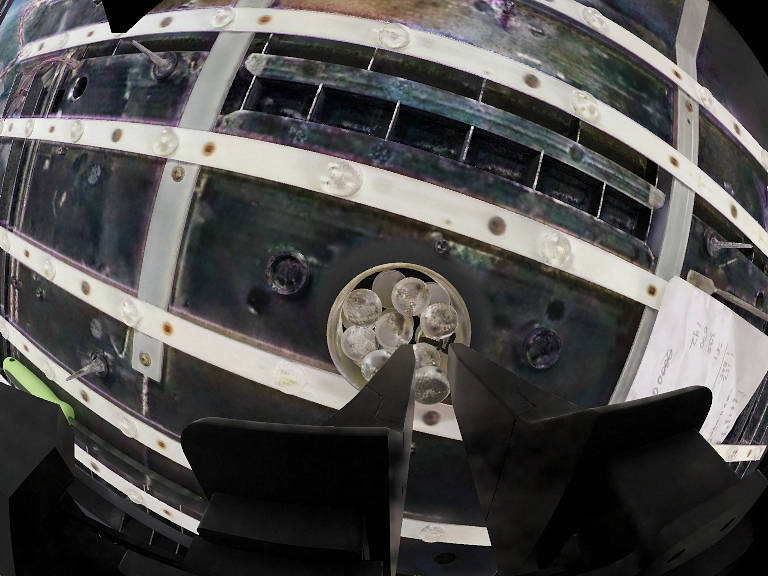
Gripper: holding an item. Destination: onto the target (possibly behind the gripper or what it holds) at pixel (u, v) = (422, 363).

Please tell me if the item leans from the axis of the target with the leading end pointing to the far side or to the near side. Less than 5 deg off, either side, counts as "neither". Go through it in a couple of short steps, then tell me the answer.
If it were straight, the item would be seen about 24° from end-on
It's seen about 34° from end-on
Its rear end leans 34 - 24 = 10° to the far side, so its leading end points to the near side
=> near side
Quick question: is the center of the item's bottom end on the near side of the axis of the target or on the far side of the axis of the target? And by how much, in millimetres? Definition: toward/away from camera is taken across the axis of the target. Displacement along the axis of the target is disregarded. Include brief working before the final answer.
Leading end at (429,384), target at (422,363)
Gap along the axis ≈ 21.8 mm
Pushed straight on, it lands at (423,363)
Its miss has a component of 0.7 px to the far side
Scale that way ≈ 2.27 px/mm
Offset = 0.7 / 2.27 = 0.3 mm
=> far side, 0.3 mm
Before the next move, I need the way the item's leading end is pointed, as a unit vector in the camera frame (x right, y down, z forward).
[0.03, -0.30, 0.95]
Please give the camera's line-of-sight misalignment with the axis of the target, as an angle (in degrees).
20 deg
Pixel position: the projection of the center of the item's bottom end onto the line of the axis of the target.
(427,384)
